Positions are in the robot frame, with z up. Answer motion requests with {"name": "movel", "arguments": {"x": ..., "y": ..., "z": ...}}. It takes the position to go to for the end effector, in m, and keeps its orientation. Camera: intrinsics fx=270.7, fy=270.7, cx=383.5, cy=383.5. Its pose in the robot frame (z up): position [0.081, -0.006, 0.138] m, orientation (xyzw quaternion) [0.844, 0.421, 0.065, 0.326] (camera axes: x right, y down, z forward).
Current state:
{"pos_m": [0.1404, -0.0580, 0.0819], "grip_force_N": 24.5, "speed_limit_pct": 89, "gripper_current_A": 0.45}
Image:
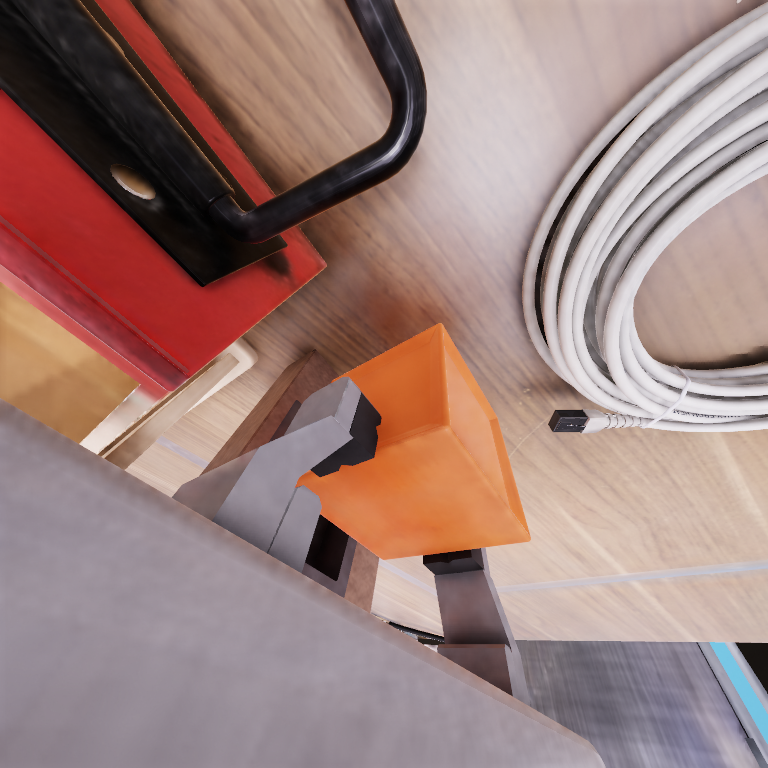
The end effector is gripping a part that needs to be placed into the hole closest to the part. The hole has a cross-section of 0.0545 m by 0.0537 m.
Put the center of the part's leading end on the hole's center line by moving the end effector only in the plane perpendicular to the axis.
{"name": "movel", "arguments": {"x": 0.1500, "y": -0.0589, "z": 0.0834}}

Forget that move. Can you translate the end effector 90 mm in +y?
{"name": "movel", "arguments": {"x": 0.1404, "y": 0.0320, "z": 0.0819}}
